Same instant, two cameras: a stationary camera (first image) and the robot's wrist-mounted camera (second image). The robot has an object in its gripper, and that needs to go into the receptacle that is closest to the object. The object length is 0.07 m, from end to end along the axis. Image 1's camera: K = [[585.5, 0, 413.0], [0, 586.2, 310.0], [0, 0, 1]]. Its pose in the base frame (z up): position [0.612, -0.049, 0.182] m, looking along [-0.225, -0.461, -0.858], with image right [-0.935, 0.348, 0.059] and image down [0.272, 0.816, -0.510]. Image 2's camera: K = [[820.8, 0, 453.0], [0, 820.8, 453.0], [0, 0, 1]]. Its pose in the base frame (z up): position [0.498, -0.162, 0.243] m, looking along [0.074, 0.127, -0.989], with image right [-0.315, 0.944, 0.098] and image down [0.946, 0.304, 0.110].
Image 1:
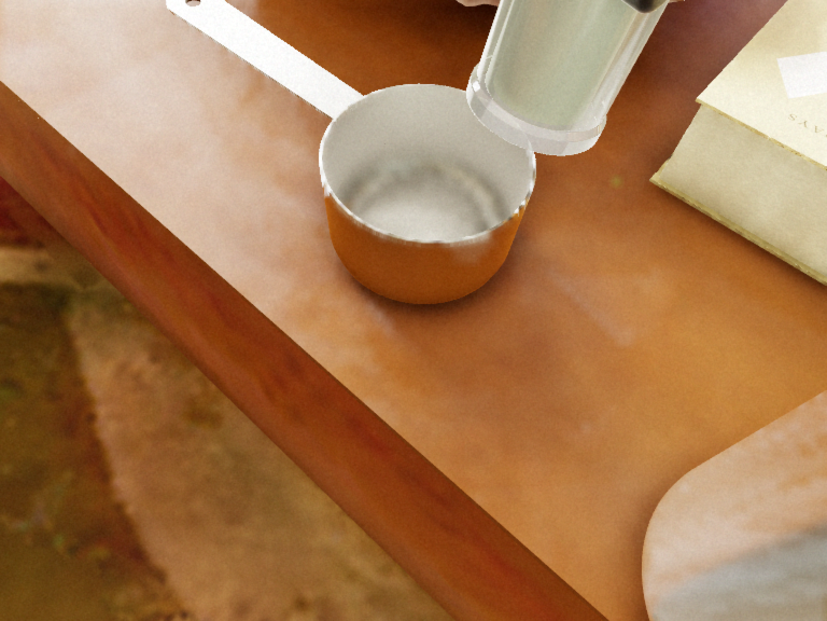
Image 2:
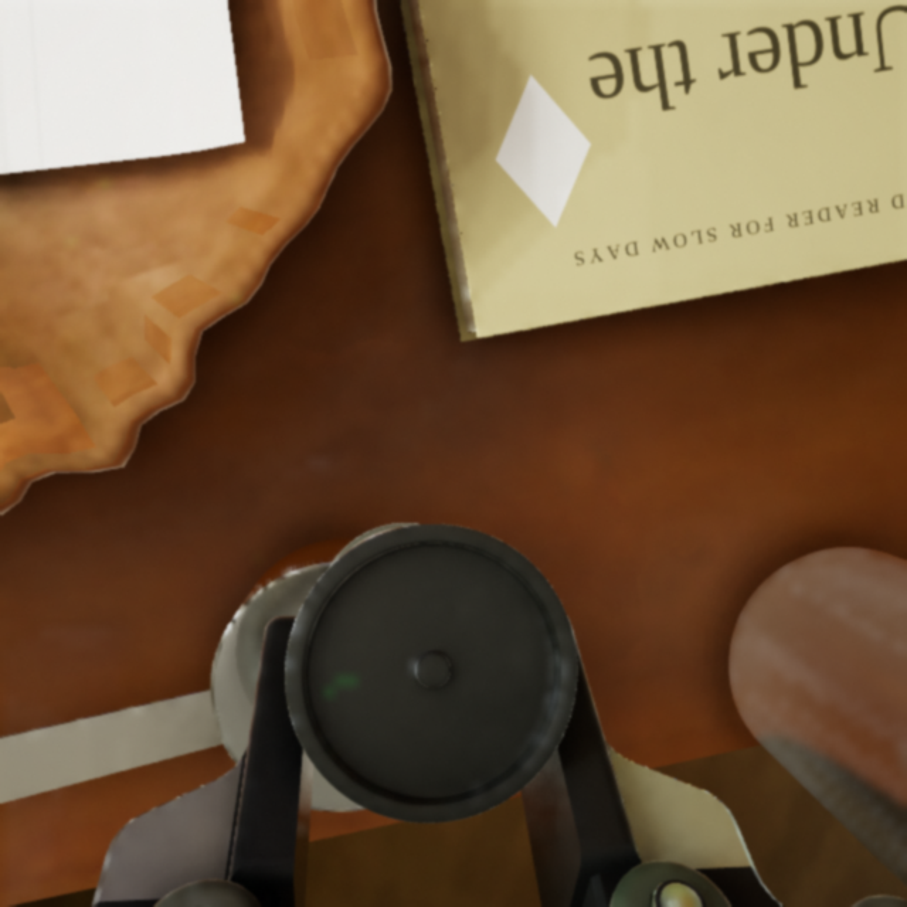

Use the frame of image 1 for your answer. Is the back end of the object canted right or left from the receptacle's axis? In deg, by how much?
right, 8°
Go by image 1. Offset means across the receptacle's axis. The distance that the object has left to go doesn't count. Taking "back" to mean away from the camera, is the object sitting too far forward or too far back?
too far back
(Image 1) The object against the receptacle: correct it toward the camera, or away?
toward the camera
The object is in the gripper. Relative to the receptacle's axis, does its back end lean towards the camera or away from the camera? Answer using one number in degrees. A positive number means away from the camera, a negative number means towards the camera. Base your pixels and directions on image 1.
9
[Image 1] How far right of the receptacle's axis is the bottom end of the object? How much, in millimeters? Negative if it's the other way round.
22.7
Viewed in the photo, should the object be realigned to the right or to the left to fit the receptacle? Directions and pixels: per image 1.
Left
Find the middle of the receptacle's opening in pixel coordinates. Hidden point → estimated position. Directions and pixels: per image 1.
x=428, y=155
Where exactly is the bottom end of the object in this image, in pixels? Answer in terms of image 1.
x=532, y=110
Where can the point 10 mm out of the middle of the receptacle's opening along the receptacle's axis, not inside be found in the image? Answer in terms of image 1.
x=432, y=124
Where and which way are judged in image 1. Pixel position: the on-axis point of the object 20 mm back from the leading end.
x=568, y=28
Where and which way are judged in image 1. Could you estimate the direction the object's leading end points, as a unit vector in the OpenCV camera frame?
[-0.22, 0.60, 0.77]
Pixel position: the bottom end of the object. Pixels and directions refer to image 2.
x=404, y=609
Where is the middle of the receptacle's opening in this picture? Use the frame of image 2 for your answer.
x=343, y=688
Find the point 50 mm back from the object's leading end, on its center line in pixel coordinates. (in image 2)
x=421, y=645
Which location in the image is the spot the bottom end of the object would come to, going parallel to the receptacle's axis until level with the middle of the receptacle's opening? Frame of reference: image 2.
x=402, y=591
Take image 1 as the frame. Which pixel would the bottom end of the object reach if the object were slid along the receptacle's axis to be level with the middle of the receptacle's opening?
x=521, y=150
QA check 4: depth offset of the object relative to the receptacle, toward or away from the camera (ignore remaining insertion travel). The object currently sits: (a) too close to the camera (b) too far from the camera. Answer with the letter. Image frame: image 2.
a
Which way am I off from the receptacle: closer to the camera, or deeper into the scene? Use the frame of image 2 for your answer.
Closer to the camera.
